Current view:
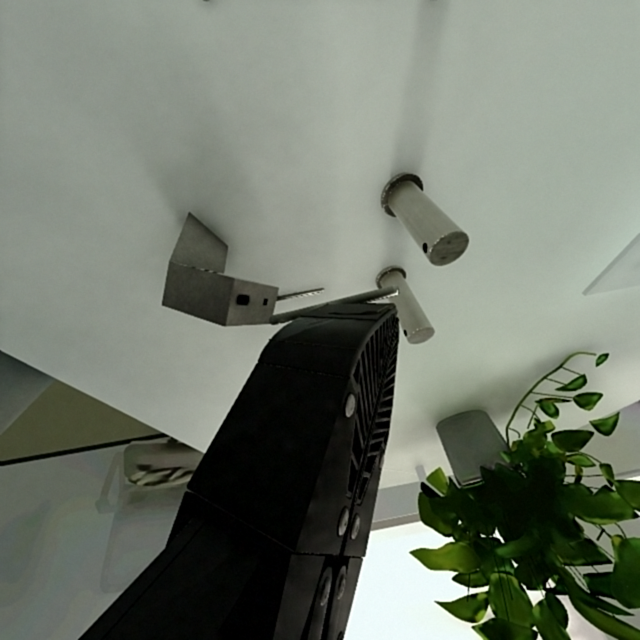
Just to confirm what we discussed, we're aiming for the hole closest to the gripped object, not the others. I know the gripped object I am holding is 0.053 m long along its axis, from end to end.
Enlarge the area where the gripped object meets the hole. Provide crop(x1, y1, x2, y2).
crop(210, 260, 330, 380)
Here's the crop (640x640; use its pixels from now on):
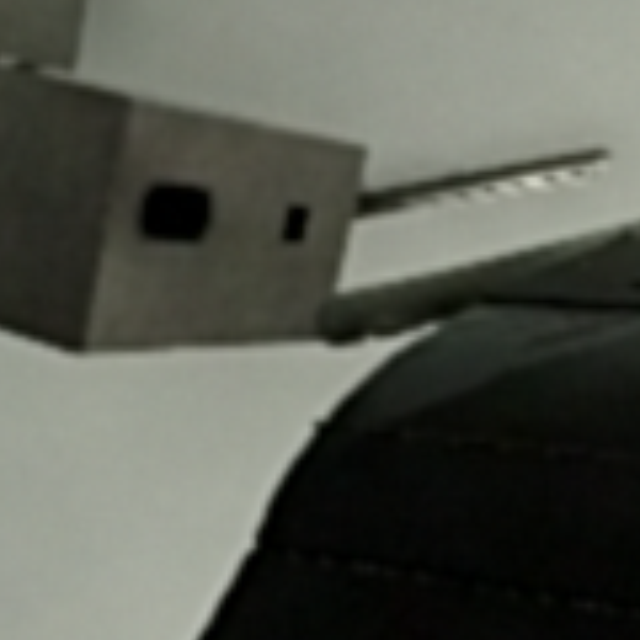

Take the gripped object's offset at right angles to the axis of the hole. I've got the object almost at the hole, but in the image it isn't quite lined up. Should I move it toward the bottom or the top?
top

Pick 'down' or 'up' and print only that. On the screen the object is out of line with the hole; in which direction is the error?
down

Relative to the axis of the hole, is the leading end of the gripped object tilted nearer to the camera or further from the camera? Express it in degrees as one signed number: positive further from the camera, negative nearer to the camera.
-1

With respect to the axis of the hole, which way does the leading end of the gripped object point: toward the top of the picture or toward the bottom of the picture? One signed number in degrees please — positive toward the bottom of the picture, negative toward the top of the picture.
28

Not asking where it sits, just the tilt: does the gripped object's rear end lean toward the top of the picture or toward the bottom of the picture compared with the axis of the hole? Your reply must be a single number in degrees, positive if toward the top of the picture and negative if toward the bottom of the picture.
28

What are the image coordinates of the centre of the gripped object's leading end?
(320, 326)

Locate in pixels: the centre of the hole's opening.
(176, 212)

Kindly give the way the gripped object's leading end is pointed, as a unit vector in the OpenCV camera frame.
[-0.94, 0.22, 0.26]

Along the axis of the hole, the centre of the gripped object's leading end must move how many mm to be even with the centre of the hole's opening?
17.5 mm

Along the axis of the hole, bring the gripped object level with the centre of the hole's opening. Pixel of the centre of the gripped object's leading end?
(145, 273)

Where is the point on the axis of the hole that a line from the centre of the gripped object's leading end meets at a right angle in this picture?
(350, 261)
